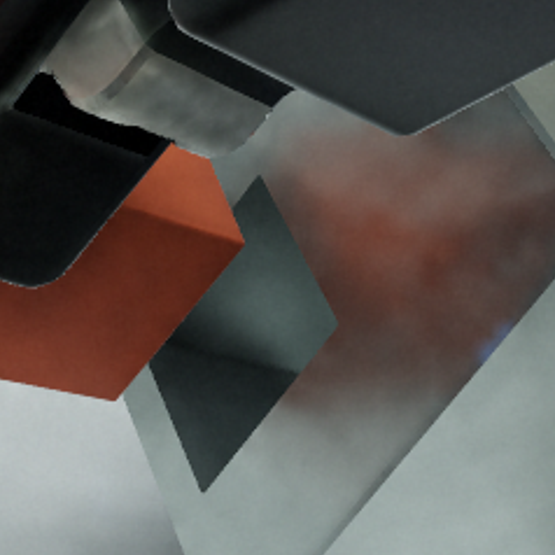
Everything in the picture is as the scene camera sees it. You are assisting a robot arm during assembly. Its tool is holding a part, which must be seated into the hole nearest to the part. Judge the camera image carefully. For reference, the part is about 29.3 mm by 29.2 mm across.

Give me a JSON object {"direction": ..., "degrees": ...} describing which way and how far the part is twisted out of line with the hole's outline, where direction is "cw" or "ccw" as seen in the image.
{"direction": "cw", "degrees": 3}

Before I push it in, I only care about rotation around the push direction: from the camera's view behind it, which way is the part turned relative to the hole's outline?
Clockwise

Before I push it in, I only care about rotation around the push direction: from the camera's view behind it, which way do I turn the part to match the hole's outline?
Counterclockwise

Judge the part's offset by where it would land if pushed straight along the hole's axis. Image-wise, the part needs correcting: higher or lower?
Lower

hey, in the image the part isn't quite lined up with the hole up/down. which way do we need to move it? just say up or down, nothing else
down

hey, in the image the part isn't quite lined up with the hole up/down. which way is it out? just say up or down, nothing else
up

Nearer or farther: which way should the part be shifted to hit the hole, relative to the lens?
Nearer

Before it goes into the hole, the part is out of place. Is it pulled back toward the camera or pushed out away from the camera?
Pushed out
